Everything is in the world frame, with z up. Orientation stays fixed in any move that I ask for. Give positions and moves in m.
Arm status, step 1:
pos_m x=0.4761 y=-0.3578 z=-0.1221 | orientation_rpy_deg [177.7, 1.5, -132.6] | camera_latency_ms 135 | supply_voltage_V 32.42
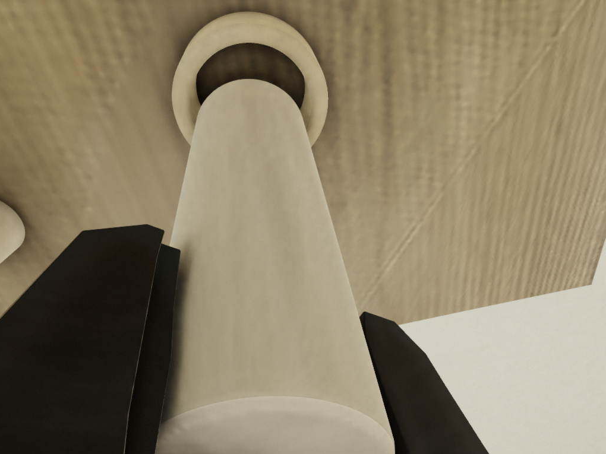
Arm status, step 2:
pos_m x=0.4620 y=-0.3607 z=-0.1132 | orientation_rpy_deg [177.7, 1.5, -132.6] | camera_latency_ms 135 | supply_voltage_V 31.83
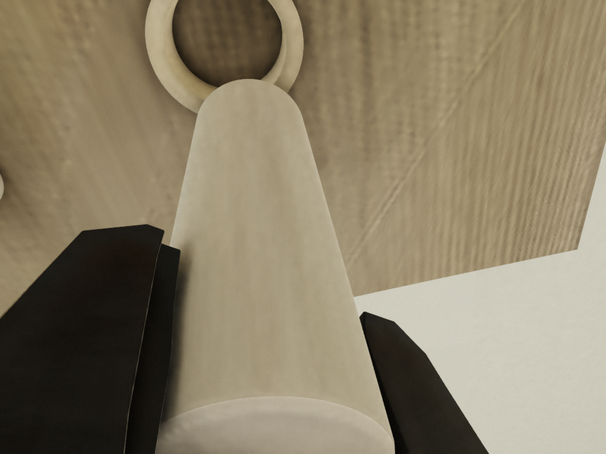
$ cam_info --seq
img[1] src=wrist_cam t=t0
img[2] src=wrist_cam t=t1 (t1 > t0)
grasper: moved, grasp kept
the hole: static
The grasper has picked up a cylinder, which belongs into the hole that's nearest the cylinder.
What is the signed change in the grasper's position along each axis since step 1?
x=-0.0141 y=-0.0029 z=0.0089

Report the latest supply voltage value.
31.83 V

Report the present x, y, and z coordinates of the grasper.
x=0.4620 y=-0.3607 z=-0.1132
